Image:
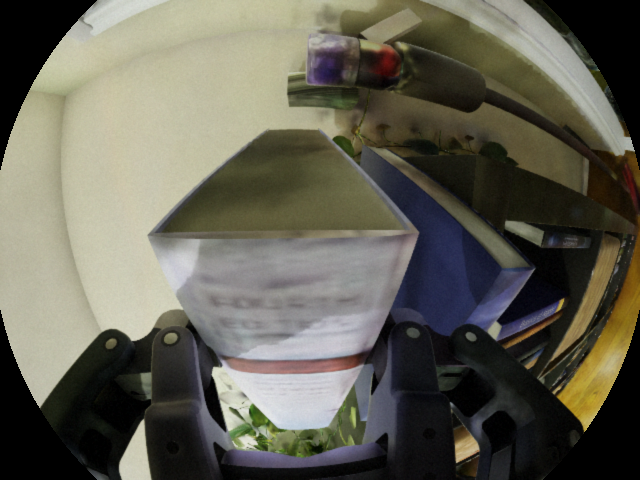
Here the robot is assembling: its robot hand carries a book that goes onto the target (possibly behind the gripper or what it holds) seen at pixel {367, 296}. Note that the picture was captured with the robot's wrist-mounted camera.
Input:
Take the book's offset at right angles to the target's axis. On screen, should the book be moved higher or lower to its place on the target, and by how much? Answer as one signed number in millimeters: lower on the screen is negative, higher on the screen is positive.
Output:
-13 mm
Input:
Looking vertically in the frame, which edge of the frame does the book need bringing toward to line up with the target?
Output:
The bottom edge
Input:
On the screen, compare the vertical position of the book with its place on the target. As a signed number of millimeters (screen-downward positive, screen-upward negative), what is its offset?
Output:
-13 mm
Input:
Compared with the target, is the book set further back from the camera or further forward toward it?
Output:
Further forward
